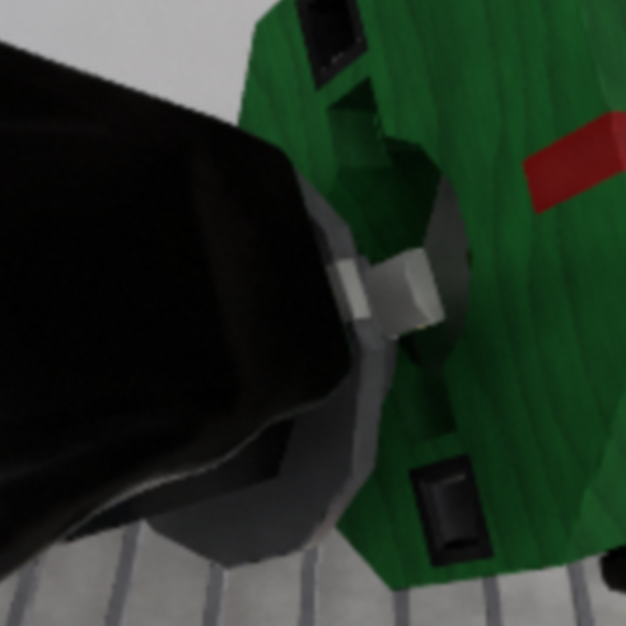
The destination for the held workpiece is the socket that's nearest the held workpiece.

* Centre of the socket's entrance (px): (389, 261)
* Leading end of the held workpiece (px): (320, 333)
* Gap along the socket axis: 5 mm
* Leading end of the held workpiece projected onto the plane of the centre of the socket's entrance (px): (358, 328)
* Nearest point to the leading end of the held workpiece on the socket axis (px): (350, 264)
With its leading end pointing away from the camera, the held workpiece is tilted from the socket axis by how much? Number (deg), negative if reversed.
+12
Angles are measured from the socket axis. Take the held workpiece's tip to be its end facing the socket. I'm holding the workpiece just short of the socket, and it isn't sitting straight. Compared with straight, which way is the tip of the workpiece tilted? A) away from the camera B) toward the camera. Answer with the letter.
A
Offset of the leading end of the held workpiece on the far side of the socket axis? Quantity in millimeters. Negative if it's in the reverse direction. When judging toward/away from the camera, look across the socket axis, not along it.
+7
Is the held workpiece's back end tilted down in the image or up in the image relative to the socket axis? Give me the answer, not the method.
Down
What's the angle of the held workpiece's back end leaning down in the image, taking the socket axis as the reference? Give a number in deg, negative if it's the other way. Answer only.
+2
